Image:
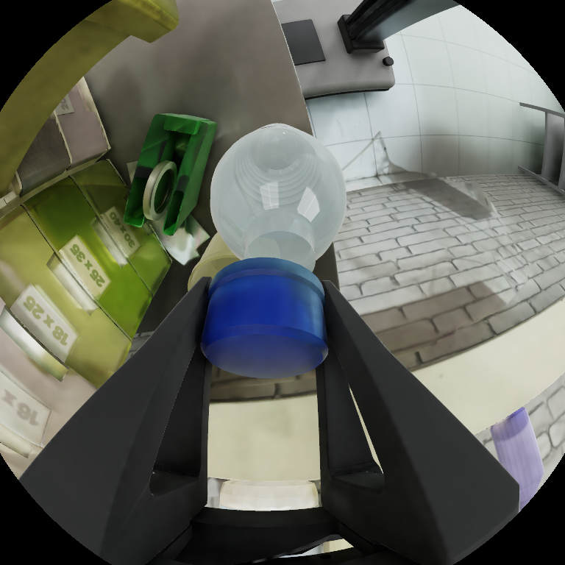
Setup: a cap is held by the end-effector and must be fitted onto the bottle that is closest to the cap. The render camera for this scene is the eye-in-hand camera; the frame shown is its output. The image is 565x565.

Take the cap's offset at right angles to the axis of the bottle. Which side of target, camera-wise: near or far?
Far.
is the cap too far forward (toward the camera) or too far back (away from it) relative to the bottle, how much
too far back, 1.5 mm
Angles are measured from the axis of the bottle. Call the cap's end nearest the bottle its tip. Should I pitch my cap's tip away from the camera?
Yes.
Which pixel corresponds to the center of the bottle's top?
(279, 262)
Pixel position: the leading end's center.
(266, 299)
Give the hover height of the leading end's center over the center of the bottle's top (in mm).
17.4
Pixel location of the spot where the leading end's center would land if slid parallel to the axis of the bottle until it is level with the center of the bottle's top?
(267, 266)
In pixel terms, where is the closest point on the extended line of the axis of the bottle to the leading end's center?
(280, 296)
